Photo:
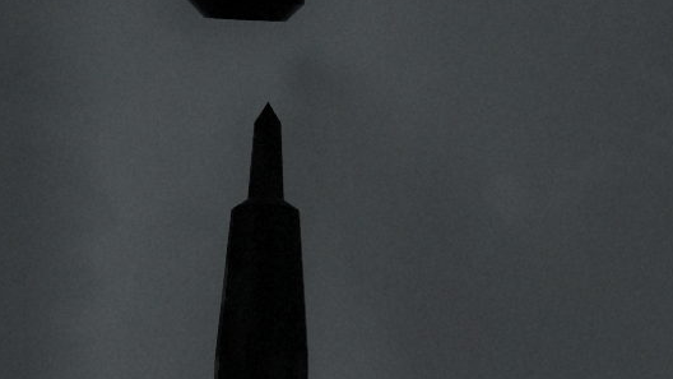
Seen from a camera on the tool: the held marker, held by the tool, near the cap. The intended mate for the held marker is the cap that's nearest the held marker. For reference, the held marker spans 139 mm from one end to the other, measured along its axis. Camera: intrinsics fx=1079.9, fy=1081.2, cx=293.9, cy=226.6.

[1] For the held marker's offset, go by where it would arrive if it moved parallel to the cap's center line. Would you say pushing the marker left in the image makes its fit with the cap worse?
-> No

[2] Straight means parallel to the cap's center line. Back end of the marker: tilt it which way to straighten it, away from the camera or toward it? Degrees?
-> Away from the camera, 24°

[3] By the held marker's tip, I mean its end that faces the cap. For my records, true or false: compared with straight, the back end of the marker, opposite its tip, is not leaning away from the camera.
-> True

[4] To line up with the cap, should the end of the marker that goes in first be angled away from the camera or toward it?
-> toward
